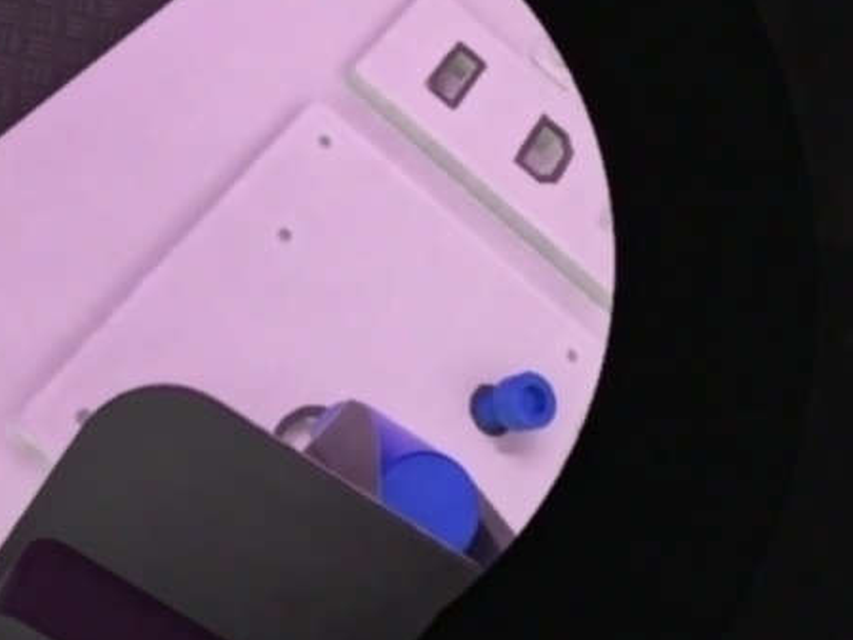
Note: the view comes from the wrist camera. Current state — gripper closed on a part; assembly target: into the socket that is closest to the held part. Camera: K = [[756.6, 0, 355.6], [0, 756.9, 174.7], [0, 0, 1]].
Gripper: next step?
Swing the part's rear end 13° toward the top of the picture and 14° further from the camera, pivoting on its leading end. Move the part 1 mm toward the bottom of the picture and 1 mm further from the camera. Then push it straight in.
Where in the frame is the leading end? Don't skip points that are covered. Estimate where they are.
[349, 441]
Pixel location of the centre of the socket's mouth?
[314, 456]
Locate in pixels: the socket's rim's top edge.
[306, 417]
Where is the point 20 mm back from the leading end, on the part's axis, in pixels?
[372, 464]
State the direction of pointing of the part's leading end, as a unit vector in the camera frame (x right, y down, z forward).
[-0.21, 0.15, 0.97]
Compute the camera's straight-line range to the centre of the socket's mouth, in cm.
18.2 cm
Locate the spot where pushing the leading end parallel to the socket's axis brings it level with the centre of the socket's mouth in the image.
[309, 451]
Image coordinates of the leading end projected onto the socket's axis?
[355, 447]
